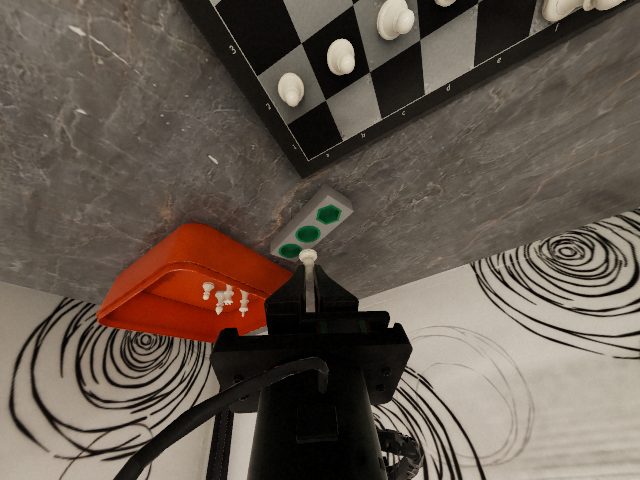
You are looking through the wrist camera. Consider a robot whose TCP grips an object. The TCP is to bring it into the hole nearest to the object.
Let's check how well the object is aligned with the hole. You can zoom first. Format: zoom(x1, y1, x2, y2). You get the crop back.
zoom(250, 210, 350, 310)
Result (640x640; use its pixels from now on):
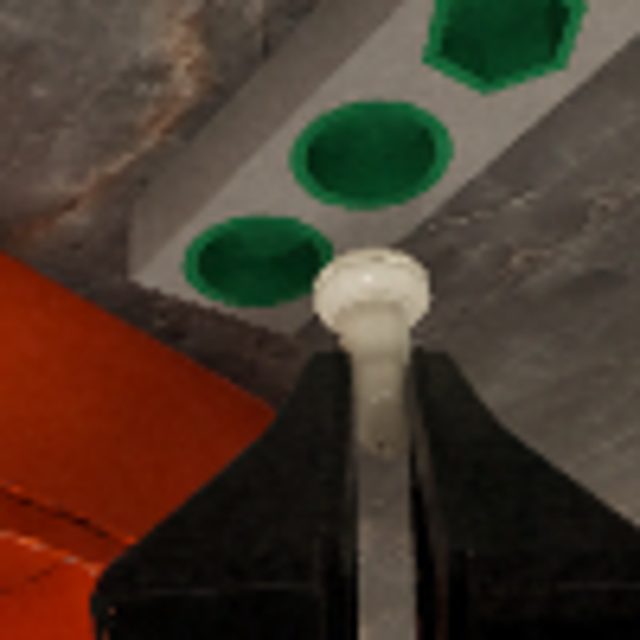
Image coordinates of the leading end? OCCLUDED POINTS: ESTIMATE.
[370, 278]
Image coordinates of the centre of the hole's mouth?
[371, 157]
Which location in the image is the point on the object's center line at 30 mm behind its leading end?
[385, 443]
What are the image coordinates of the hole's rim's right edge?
[437, 149]
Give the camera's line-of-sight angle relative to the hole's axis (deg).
48.3 degrees
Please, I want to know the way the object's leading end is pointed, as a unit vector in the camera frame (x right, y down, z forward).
[-0.11, -0.77, 0.63]
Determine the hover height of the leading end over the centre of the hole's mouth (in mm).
31 mm
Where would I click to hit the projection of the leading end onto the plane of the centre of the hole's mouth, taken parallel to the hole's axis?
[354, 139]
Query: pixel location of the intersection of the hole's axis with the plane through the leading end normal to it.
[389, 294]
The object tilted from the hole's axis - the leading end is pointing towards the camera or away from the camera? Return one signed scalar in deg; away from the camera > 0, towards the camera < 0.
-1.1
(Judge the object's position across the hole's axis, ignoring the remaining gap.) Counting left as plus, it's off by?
3 mm
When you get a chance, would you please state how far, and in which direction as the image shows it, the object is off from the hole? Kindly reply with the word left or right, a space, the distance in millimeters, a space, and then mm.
left 3 mm
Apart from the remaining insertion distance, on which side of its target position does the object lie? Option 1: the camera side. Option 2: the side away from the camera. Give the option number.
1
